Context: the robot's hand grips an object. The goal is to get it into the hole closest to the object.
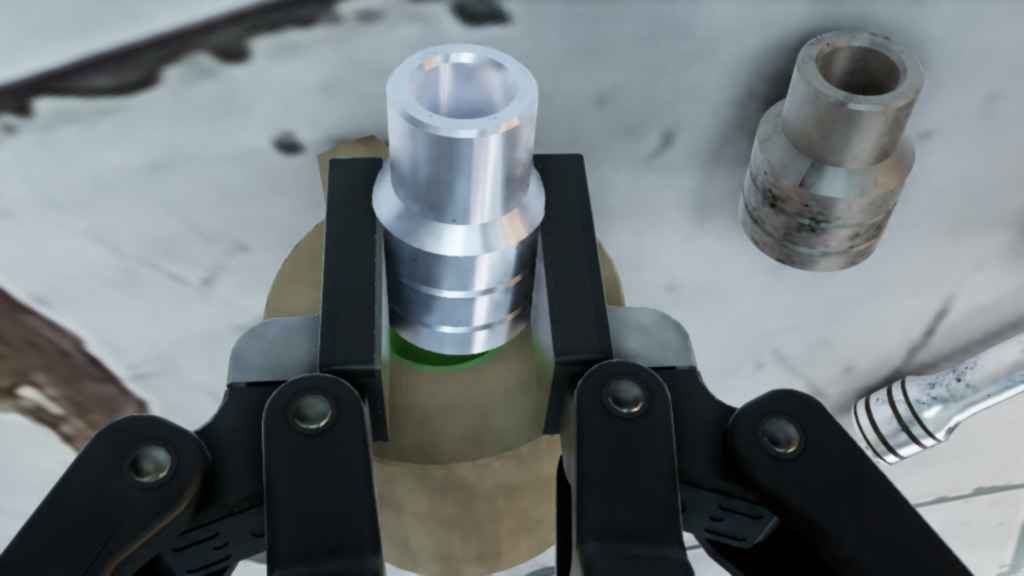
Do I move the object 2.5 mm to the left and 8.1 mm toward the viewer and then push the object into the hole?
Not yet. That move goes the wrong way. Swing the object's rear end 5 deg to the left and 3 deg toward the viewer, pivoting on its leading end. Move the object 2.5 mm to the left and 8.1 mm away from the viewer. Then push it straight in.

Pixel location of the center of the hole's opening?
(444, 303)

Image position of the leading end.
(457, 295)

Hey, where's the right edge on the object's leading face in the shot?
(535, 290)

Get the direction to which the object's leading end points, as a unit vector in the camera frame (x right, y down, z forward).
[-0.06, 0.66, 0.75]

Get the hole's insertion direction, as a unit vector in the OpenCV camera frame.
[0.02, 0.61, 0.79]

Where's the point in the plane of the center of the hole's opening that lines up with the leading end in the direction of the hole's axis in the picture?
(462, 338)

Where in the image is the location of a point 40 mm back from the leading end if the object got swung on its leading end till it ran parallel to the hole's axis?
(437, 110)
